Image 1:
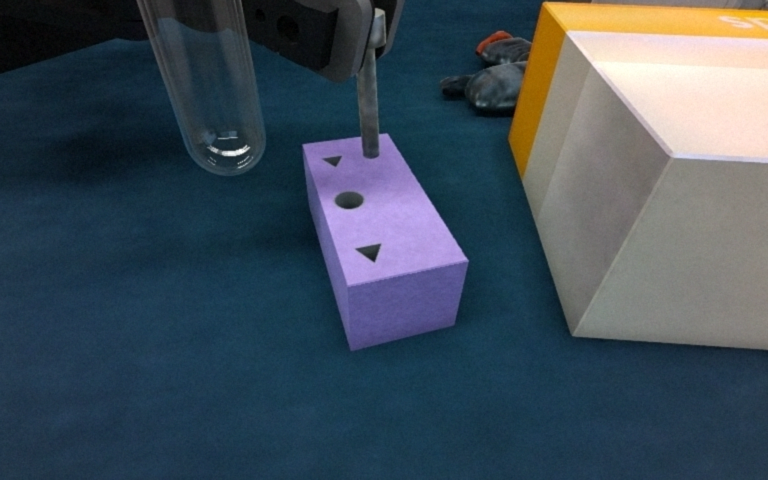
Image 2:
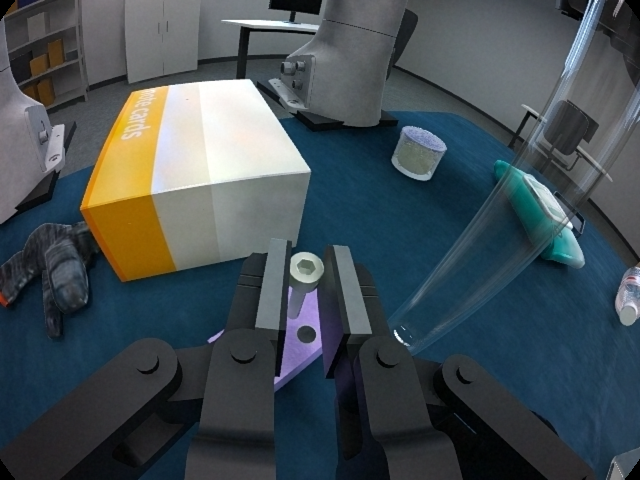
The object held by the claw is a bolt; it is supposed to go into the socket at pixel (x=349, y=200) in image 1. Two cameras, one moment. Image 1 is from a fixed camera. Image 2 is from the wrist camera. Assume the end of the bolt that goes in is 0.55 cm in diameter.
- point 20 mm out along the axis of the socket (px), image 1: [347, 147]
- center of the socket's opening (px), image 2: [306, 334]
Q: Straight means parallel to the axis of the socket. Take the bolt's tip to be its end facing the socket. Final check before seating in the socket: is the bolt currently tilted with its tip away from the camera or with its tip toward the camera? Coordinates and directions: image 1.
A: It is tilted with its tip 2° toward the camera.
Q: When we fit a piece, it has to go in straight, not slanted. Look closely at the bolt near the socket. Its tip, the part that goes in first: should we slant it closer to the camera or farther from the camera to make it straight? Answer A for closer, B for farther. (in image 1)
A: B
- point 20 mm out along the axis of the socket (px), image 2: [313, 317]
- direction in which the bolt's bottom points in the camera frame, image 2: [-0.19, 0.60, 0.78]
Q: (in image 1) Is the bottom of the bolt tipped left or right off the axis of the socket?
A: right
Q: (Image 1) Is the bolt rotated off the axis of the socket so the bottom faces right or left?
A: right
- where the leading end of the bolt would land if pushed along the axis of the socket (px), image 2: [289, 325]
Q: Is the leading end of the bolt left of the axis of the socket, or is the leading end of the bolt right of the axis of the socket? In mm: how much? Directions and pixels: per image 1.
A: 7.6 mm right
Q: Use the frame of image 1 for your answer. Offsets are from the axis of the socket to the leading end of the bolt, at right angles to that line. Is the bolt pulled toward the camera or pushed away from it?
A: pushed
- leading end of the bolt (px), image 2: [292, 314]
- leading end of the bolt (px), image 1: [371, 155]
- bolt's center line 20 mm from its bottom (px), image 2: [298, 295]
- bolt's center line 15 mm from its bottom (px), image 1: [368, 110]
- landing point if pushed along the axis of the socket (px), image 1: [371, 190]
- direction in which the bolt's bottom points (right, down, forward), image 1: [0.04, 0.76, 0.65]
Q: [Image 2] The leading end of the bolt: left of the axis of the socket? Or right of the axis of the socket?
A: left
